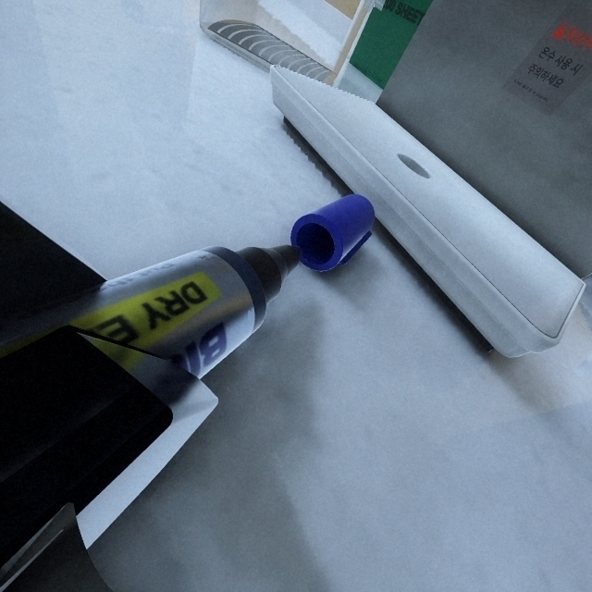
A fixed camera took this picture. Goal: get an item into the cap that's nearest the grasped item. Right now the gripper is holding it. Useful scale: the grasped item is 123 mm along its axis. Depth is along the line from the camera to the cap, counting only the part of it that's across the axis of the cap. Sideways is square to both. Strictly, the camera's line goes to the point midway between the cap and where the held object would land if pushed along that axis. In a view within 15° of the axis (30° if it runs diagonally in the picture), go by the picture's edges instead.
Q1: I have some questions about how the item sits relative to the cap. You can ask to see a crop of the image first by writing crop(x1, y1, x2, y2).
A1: crop(220, 180, 350, 310)
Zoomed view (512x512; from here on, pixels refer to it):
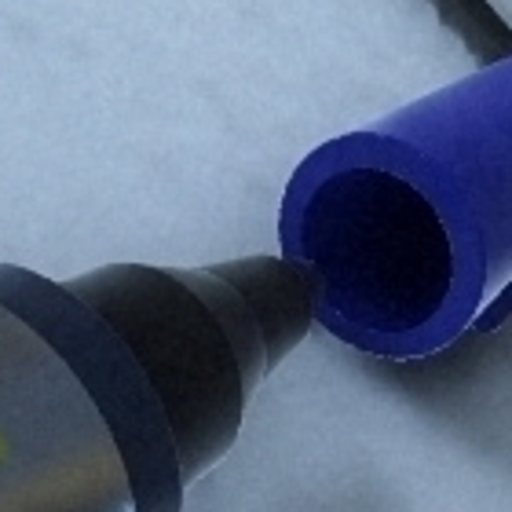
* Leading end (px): [316, 275]
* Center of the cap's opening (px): [374, 253]
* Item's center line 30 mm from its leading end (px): [36, 438]
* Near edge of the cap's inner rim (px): [435, 209]
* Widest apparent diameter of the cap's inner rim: 173 px
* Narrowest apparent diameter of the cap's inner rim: 141 px
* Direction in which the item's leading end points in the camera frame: [0.47, -0.40, 0.78]
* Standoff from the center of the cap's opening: 9.1 mm
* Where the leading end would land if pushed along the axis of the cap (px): [377, 233]
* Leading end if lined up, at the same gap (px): [313, 297]

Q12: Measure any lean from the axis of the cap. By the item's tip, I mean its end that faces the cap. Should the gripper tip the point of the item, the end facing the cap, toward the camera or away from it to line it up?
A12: Toward the camera

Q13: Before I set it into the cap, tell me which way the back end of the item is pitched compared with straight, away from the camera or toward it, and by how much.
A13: Toward the camera by 7°

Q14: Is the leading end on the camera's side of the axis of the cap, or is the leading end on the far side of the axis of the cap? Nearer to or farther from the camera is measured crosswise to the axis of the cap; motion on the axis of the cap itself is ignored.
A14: Camera's side

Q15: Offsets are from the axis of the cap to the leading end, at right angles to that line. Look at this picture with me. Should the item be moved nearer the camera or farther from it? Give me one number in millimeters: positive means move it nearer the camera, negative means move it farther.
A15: -1.3 mm

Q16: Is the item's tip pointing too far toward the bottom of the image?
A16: Yes

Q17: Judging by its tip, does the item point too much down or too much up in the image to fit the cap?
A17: down

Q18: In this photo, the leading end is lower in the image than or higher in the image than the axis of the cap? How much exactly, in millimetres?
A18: Higher, 1.1 mm
